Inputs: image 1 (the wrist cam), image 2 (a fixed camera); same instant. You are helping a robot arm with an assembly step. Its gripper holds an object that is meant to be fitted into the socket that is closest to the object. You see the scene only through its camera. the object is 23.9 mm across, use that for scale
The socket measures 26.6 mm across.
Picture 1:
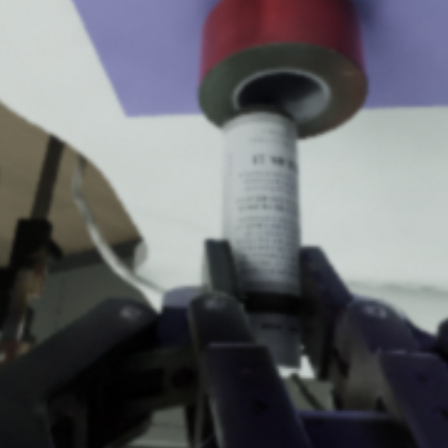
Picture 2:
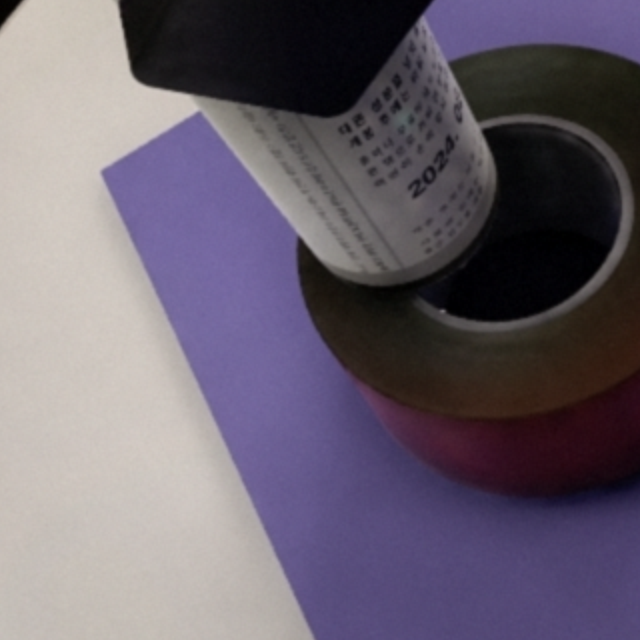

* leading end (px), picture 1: [259, 121]
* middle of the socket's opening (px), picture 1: [280, 99]
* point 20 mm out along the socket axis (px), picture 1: [281, 155]
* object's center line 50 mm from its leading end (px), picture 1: [260, 270]
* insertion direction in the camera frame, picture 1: [0.08, -0.90, 0.42]
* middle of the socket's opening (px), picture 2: [503, 219]
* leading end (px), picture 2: [406, 209]
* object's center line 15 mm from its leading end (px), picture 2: [365, 145]
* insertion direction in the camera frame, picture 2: [0.35, 0.44, 0.83]
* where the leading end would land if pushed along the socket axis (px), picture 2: [410, 217]
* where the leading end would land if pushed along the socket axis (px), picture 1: [259, 116]
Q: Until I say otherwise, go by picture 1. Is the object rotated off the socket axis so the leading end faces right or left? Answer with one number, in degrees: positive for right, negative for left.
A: -1
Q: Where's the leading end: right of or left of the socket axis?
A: left
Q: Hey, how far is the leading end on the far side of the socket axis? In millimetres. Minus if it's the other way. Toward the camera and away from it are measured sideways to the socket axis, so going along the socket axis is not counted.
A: +9.4
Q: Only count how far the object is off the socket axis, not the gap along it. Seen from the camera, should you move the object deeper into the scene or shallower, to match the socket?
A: Shallower
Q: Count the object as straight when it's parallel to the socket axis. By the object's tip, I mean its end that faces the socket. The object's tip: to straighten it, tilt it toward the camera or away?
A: Away, by 3°.
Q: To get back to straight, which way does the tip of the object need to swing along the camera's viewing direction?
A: Away from the camera
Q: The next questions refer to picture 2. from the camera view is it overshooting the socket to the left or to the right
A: to the left
